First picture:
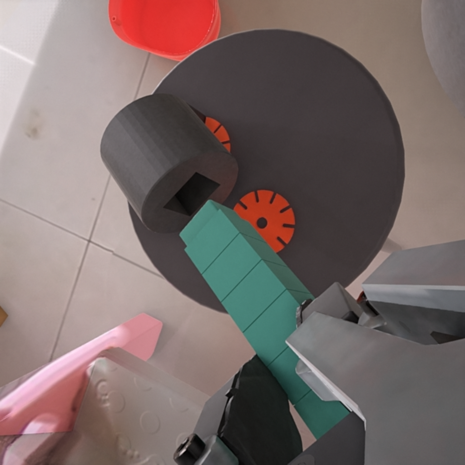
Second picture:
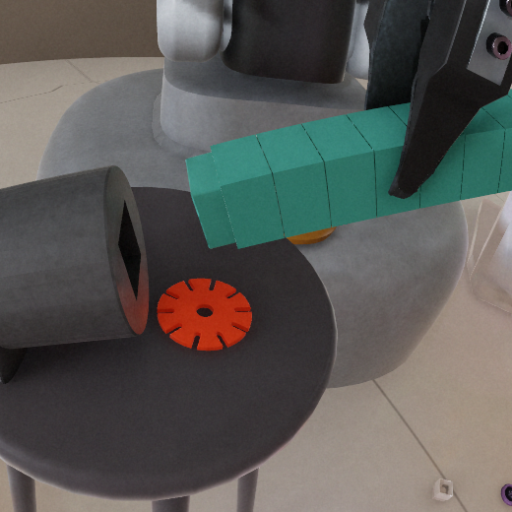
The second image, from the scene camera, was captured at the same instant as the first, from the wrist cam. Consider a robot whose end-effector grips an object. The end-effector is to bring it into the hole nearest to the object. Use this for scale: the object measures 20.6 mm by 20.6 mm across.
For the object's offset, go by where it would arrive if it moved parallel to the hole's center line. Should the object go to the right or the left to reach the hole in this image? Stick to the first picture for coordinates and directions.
The right
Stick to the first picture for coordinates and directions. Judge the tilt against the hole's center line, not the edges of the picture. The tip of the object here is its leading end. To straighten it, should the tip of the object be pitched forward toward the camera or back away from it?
The tip should be pitched forward toward the camera.
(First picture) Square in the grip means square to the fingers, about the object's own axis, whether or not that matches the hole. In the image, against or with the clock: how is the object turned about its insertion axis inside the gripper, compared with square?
against the clock
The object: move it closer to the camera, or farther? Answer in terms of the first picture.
Farther
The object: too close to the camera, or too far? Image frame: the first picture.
Too close
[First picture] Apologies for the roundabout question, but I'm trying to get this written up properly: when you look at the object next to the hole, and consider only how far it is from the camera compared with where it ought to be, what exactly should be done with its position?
Move it farther from the camera
